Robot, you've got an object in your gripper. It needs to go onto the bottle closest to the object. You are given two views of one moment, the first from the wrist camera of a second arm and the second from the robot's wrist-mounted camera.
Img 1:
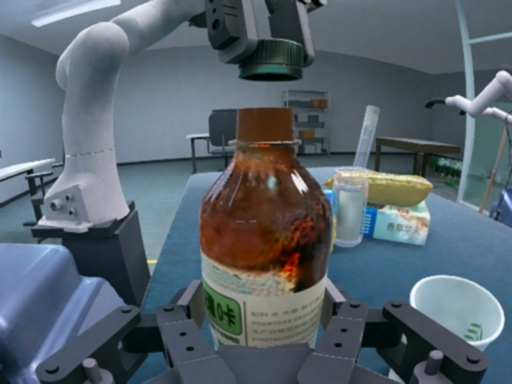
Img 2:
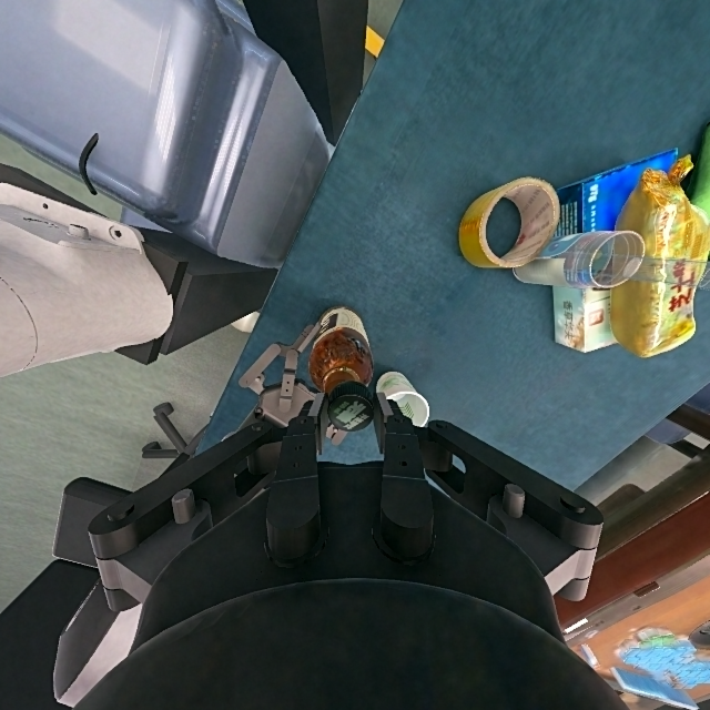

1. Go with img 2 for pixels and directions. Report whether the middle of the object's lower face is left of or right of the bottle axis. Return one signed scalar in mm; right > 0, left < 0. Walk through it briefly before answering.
Leading end at (350, 399), bottle at (340, 393)
Gap along the axis ≈ 15.8 mm
Pushed straight on, it lands at (350, 388)
Its miss has a component of 9.7 px right
Scale that way ≈ 1.3 px/mm
Offset = 9.7 / 1.3 = 7.5 mm
Answer: 7.5
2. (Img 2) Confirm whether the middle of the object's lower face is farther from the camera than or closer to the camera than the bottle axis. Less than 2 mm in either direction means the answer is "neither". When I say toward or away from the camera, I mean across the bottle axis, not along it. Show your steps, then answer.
Img 2: leading end at (350, 399), bottle at (340, 393)
Img 1: leading end at (270, 77), bottle at (265, 109)
Let g be the gap along the axis, d the offset away from img 2's camera, and s the offset to the right in img 2
s ≈ 7.4 mm
In img 2 it looks 3.5 mm out along the axis: 0.51 g + 0.86 d - 0.03 s = 3.5
In img 1 it looks 15.3 mm out along the axis: 1.0 g + 0.04 d - 0.03 s = 15.3
Solving: g = 15.7 mm, d = -5.0 mm
Answer: closer
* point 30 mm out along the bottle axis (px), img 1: (264, 44)
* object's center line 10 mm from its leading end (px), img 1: (270, 57)
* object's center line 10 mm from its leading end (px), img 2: (350, 408)
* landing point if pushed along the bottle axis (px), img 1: (270, 109)
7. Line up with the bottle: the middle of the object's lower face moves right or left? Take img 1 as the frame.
left
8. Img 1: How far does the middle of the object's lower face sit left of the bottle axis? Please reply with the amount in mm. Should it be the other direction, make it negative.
-2.4
